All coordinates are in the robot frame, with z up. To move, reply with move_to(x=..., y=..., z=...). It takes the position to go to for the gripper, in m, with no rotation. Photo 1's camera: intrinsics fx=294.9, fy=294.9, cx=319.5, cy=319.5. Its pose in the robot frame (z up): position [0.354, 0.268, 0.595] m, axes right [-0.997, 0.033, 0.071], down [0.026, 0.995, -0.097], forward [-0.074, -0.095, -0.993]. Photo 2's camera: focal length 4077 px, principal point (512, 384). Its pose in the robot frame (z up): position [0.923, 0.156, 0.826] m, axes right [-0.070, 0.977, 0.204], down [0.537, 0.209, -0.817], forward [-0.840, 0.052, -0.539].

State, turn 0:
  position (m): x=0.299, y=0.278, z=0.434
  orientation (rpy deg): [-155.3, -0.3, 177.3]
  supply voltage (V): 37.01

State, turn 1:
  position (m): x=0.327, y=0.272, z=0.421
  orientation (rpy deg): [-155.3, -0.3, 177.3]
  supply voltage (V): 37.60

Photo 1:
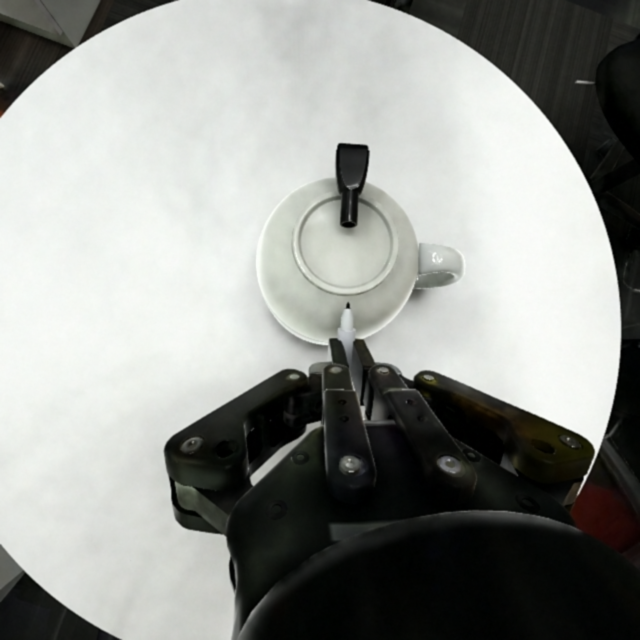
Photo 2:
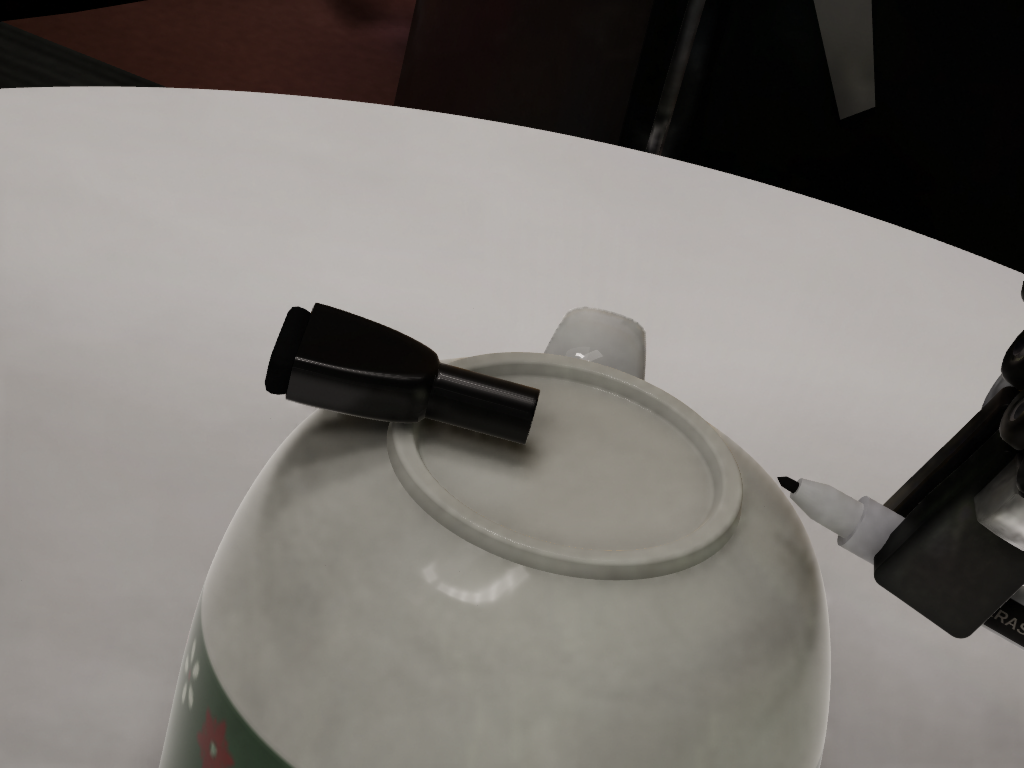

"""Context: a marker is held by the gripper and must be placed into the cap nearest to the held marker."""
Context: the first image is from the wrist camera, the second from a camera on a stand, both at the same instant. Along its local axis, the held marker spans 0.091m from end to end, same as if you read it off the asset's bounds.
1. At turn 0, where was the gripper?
x=0.299, y=0.278, z=0.434
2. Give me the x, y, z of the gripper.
x=0.327, y=0.272, z=0.421
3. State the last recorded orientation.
[-155.3, -0.3, 177.3]
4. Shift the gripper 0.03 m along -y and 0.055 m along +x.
move_to(x=0.382, y=0.242, z=0.421)
